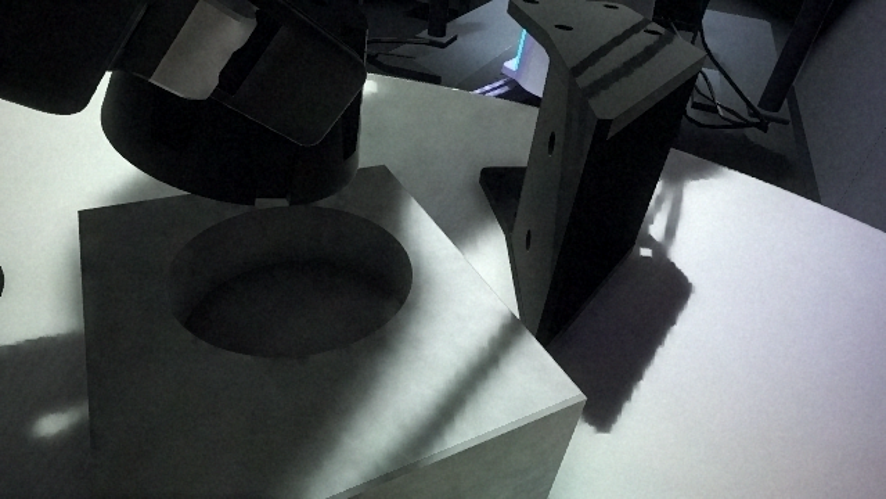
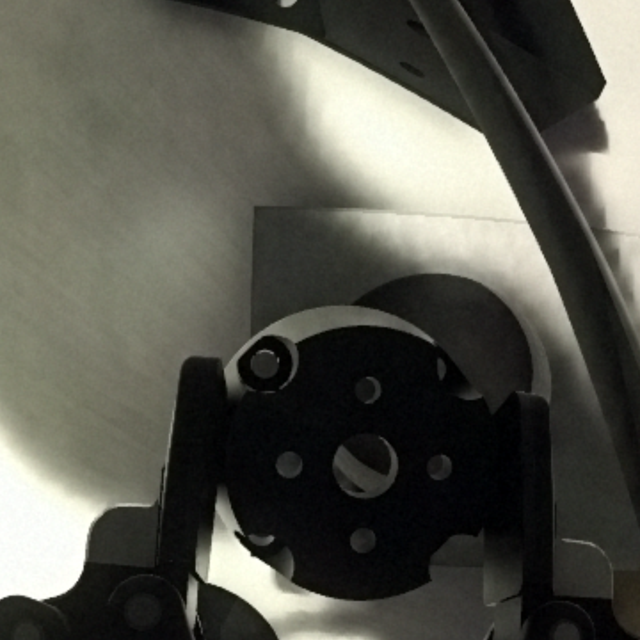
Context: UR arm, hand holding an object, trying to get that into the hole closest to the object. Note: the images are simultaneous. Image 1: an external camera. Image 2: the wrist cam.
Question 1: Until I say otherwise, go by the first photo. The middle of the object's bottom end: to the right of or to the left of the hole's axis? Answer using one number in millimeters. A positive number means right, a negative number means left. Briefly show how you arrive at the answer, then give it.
Leading end at (241, 132), hole at (294, 269)
Gap along the axis ≈ 30.5 mm
Pushed straight in, it lands at (251, 229)
Its miss has a component of 38.9 px left
Scale that way ≈ 3.72 px/mm
Offset = 38.9 / 3.72 = 10.5 mm
Answer: -10.5

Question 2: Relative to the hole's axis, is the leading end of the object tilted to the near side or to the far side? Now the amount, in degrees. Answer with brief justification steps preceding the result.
Leading end at (241, 132)
10 mm back along its center line: (246, 97)
If it were straight, that would be at (236, 95)
The difference has a component of 1.3 px to the near side
At about 1.55 px/mm, that's 1.3 / 1.55 = 0.8 mm
Its back end leans asin(0.8 / 10) = 5° that way, so its leading end points to the far side
Answer: Far side, 5°

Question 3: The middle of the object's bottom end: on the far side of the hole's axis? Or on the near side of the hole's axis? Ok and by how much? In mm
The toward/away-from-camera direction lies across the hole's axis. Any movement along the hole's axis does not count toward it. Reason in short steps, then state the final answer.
The first photo: leading end at (241, 132), hole at (294, 269)
The second photo: leading end at (343, 447), hole at (433, 395)
Let g be the gap along the axis, d the offset away from the first photo's camera, and s the offset to the right in the first photo
s ≈ -10.5 mm
In the first photo it looks 36.3 mm out along the axis: 0.78 g + 0.62 d + 0.03 s = 36.3
In the second photo it looks -22.6 mm across the axis (right is positive): -0.79 d + 0.61 s = -22.6
Solving: g = 30.6 mm, d = 20.5 mm
Answer: Far side, 20.5 mm

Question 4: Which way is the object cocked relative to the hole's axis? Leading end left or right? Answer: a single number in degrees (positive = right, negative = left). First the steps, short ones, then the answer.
Leading end at (241, 132)
10 mm back along its center line: (246, 97)
If it were straight, that would be at (236, 95)
The difference has a component of 9.7 px right
At about 4.23 px/mm, that's 9.7 / 4.23 = 2.3 mm
Its back end leans asin(2.3 / 10) = 13° that way, so its leading end points left
Answer: -13

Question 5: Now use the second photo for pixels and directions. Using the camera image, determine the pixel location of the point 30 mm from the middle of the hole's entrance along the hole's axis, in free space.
(445, 425)

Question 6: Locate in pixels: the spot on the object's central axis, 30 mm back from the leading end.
(360, 461)

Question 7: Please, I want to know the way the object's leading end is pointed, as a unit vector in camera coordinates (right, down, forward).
[-0.13, -0.09, 0.99]

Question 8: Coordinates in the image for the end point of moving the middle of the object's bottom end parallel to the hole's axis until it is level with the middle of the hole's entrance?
(347, 413)

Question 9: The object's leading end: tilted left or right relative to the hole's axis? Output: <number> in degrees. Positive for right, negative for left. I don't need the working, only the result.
-8

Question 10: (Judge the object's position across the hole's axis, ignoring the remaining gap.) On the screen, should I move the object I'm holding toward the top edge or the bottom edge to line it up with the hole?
top

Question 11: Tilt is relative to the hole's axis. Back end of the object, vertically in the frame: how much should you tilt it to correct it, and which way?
12°, down

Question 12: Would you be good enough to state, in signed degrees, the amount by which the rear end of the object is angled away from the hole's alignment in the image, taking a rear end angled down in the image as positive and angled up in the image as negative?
-12°
